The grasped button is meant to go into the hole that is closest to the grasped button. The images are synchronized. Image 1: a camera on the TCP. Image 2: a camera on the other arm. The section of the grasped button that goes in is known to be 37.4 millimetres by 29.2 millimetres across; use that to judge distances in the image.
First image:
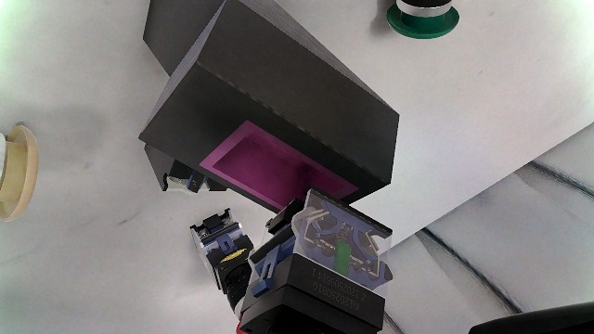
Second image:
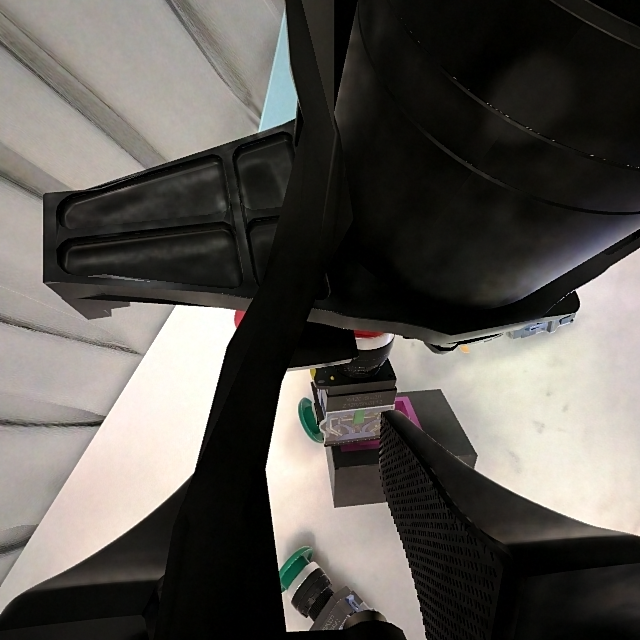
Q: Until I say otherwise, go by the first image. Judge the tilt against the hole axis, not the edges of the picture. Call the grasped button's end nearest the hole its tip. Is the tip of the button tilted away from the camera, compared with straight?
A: Yes
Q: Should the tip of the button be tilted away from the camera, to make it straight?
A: No
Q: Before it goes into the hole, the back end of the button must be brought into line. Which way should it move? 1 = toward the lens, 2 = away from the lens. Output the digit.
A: 2
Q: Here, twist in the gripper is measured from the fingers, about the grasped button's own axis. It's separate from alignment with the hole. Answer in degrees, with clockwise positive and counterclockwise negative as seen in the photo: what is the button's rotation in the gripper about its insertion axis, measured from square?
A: +4.5°
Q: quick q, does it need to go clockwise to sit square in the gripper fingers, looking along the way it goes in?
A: no
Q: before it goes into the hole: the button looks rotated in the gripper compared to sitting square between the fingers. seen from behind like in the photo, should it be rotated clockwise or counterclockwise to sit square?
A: counterclockwise
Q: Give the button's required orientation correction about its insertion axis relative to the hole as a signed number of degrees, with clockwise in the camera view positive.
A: 4.3°
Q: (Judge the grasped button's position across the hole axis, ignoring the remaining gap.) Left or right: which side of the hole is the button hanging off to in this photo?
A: right
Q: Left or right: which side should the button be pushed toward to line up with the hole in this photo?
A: left
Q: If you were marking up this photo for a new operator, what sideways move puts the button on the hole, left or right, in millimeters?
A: Left, 21.1 mm
